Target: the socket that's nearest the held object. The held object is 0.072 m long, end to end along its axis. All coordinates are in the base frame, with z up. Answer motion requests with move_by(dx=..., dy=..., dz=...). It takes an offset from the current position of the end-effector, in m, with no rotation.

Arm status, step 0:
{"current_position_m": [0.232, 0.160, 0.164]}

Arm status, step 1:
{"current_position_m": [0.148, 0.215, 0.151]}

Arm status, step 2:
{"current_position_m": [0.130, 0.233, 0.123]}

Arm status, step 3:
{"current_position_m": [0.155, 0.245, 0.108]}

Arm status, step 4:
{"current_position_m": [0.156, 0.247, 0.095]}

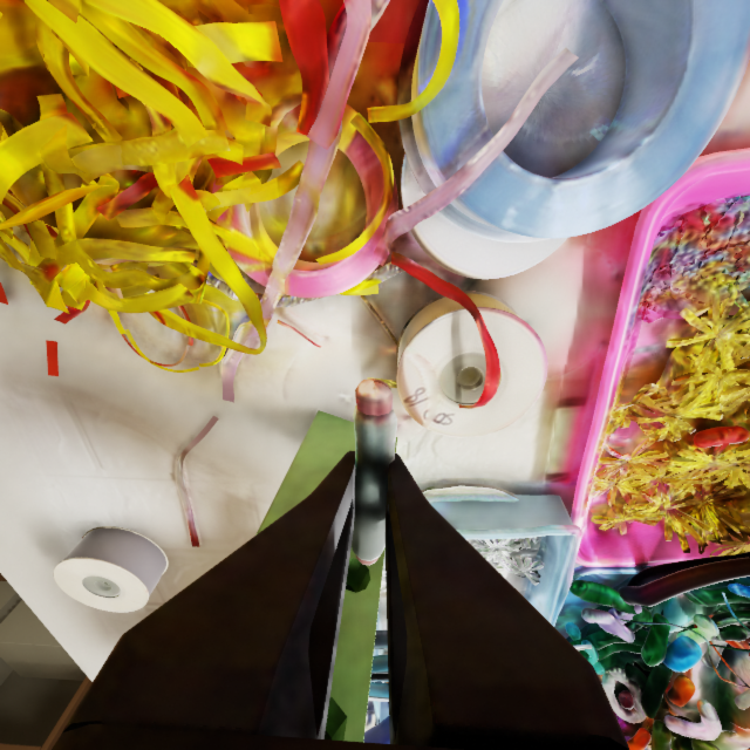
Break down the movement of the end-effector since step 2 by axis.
[0.026, 0.014, -0.028]
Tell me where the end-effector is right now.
[0.156, 0.247, 0.095]
